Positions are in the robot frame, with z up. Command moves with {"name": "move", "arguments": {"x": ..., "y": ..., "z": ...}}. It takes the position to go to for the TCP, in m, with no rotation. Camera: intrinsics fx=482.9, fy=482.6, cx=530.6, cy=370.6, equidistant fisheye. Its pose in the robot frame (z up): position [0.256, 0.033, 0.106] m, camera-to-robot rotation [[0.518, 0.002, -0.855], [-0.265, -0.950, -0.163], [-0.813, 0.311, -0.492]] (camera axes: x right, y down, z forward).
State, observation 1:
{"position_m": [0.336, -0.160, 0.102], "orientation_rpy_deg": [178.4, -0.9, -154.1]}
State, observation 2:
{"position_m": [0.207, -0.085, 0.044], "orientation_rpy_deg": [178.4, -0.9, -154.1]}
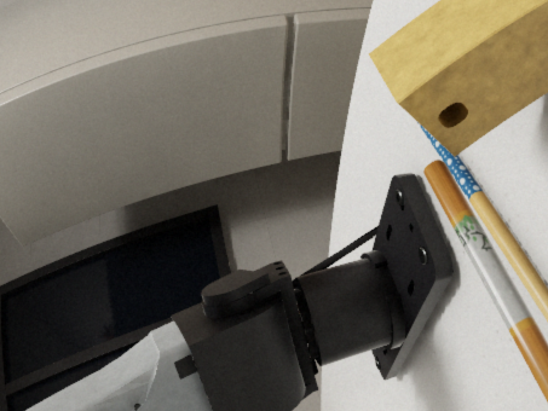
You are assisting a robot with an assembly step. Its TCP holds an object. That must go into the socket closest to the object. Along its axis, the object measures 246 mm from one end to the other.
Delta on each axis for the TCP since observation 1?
[-0.129, 0.075, -0.058]
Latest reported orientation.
[178.4, -0.9, -154.1]
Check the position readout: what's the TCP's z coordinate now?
0.044 m
